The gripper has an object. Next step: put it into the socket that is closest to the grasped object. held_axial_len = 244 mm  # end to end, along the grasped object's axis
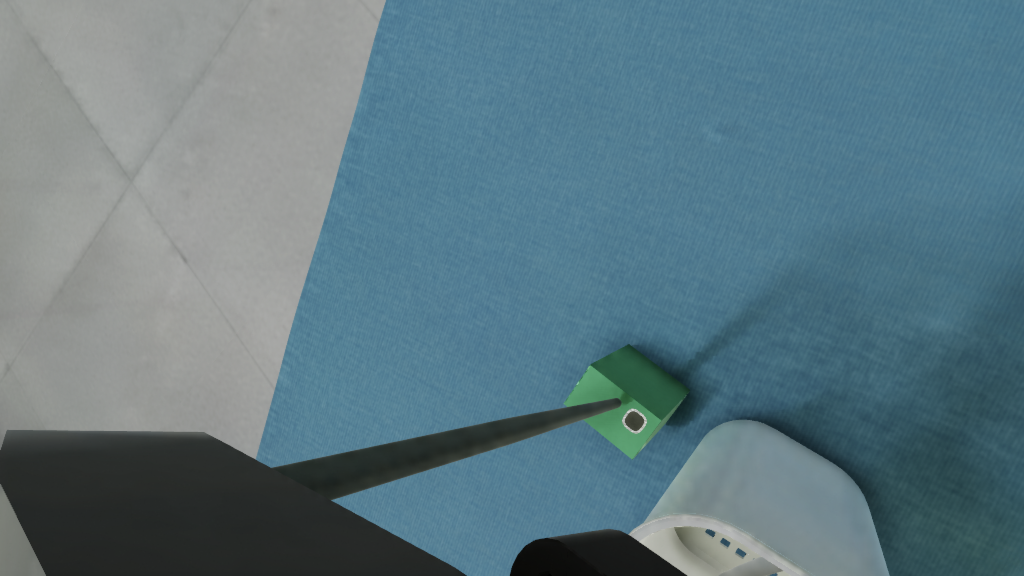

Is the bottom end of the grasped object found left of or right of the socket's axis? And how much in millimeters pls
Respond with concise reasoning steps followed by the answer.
Leading end at (617, 402), socket at (634, 421)
Gap along the axis ≈ 4.8 mm
Pushed straight in, it lands at (621, 399)
Its miss has a component of 13.3 px left
Scale that way ≈ 2.79 px/mm
Offset = 13.3 / 2.79 = 4.8 mm
Answer: Left, 4.8 mm

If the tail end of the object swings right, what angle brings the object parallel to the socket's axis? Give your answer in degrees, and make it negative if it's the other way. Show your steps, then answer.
Leading end at (617, 402)
50 mm back along its center line: (558, 418)
If it were straight, that would be at (567, 441)
The difference has a component of 9.3 px left
At about 3.33 px/mm, that's 9.3 / 3.33 = 2.8 mm
Its tail end leans asin(2.8 / 50) = 3° that way, so its leading end points right
Answer: 3

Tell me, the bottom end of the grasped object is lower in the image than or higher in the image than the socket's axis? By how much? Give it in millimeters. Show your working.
Leading end at (617, 402), socket at (634, 421)
Gap along the axis ≈ 4.8 mm
Pushed straight in, it lands at (621, 399)
Its miss has a component of 19.9 px up in the image
Scale that way ≈ 2.79 px/mm
Offset = 19.9 / 2.79 = 7.1 mm
Answer: Higher, 7.1 mm

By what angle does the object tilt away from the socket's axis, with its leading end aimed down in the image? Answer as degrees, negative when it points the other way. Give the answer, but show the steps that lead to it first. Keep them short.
Leading end at (617, 402)
50 mm back along its center line: (558, 418)
If it were straight, that would be at (567, 441)
The difference has a component of 21.7 px up in the image
At about 3.46 px/mm, that's 21.7 / 3.46 = 6.3 mm
Its tail end leans asin(6.3 / 50) = 7° that way, so its leading end points down in the image
Answer: 7

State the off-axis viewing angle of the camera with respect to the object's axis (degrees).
20°

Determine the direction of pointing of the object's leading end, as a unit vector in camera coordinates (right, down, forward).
[0.47, 0.06, 0.88]

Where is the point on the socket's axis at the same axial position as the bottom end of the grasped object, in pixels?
(630, 424)
